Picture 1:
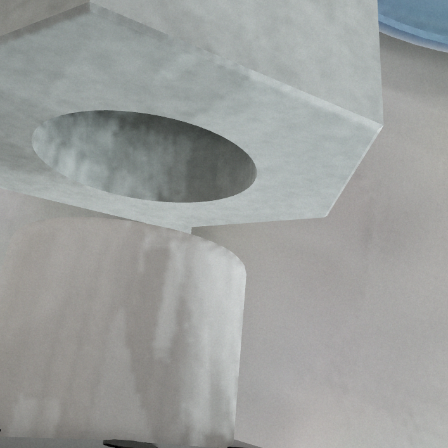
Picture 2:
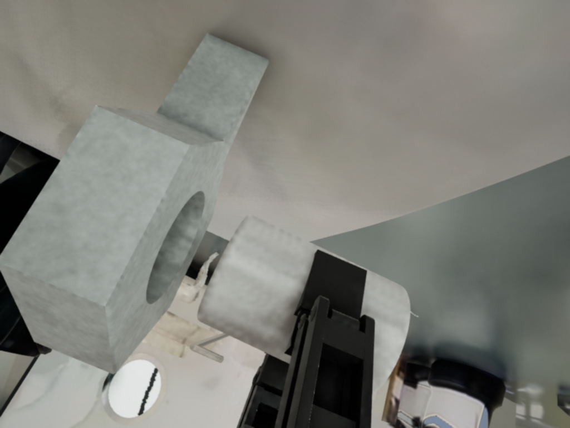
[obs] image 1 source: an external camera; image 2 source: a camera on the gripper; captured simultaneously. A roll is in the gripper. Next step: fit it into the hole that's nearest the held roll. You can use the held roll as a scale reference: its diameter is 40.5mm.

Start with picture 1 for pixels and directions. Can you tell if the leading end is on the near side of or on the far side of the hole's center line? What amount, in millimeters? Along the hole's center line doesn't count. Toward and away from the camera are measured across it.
0 mm

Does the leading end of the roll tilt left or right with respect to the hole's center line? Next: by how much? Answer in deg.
Right, 1 degree

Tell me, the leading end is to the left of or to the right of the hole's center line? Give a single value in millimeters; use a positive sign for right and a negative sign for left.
0

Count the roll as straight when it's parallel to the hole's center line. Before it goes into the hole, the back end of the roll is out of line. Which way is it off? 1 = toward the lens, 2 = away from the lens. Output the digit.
1

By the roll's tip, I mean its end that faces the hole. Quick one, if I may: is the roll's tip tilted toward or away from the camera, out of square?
Away
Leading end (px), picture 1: [133, 254]
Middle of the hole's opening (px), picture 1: [146, 165]
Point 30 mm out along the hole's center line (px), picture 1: [117, 331]
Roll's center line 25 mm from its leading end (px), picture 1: [102, 414]
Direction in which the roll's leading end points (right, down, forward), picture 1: [0.10, -0.88, 0.47]
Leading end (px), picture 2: [223, 264]
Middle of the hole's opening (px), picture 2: [178, 246]
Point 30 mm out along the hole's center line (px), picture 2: [256, 279]
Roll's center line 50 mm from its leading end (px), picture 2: [351, 325]
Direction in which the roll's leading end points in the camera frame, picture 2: [-0.90, -0.43, 0.00]
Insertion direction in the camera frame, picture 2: [-0.92, -0.39, -0.01]
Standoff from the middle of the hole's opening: 17 mm
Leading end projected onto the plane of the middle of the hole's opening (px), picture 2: [178, 246]
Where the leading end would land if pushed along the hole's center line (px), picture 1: [148, 165]

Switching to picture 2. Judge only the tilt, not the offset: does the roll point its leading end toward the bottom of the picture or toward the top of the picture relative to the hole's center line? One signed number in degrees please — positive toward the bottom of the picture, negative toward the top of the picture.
-3

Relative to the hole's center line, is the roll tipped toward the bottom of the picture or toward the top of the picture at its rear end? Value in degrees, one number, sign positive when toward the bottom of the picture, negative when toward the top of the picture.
3
